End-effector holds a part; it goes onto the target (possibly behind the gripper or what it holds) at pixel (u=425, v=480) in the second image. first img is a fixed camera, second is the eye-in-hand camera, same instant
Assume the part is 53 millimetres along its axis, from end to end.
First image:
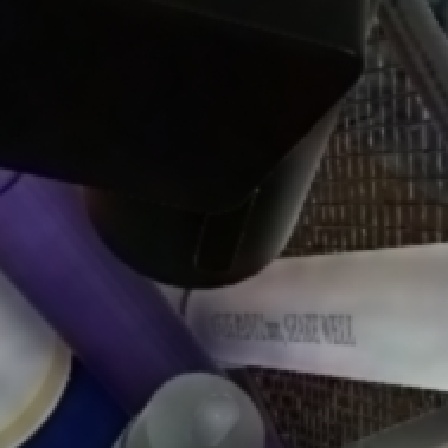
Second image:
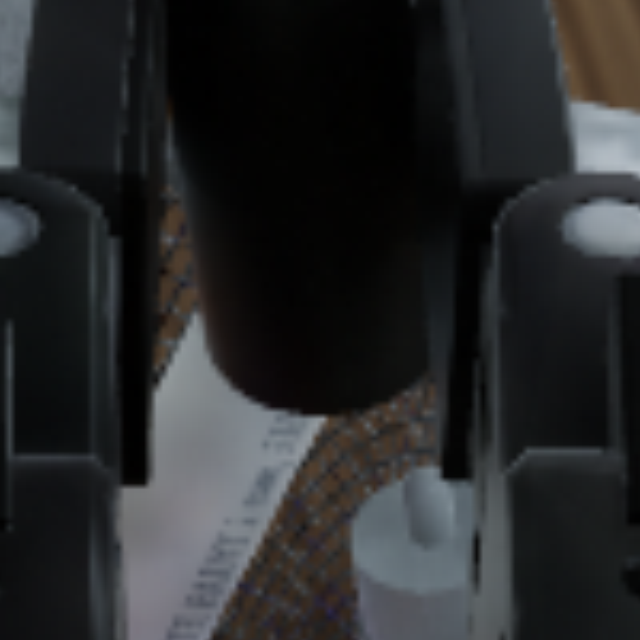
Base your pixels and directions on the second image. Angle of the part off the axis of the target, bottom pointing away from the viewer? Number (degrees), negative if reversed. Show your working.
Bottom at (329, 318)
30 mm back along its center line: (289, 26)
If it were straight, that would be at (300, 95)
The difference has a component of 74.7 px away from the viewer
At about 12.78 px/mm, that's 74.7 / 12.78 = 5.8 mm
Its upper end leans asin(5.8 / 30) = 11° that way, so its bottom points toward the viewer
So: -11
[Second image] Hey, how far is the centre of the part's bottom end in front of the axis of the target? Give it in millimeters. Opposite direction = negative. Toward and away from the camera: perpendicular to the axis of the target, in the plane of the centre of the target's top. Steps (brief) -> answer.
The second image: bottom at (329, 318), target at (425, 480)
The first image: bottom at (190, 191), target at (219, 406)
Let g be the gap along the axis, d the offset away from the second image's camera, and s the offset to the right in the second image
s ≈ -6.2 mm
In the second image it looks 12.4 mm out along the axis: 0.43 g + 0.9 d + 0.03 s = 12.4
In the first image it looks -1.5 mm across the axis (right is positive): 1.0 d - 0.04 s = -1.5
Solving: g = 32.9 mm, d = -1.7 mm
So: 1.7
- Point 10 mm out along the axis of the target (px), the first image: (217, 368)
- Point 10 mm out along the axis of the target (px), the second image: (421, 427)
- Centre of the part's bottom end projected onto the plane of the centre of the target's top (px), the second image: (353, 507)
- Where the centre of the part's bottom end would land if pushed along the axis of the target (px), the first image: (203, 353)
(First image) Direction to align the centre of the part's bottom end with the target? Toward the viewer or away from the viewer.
Toward
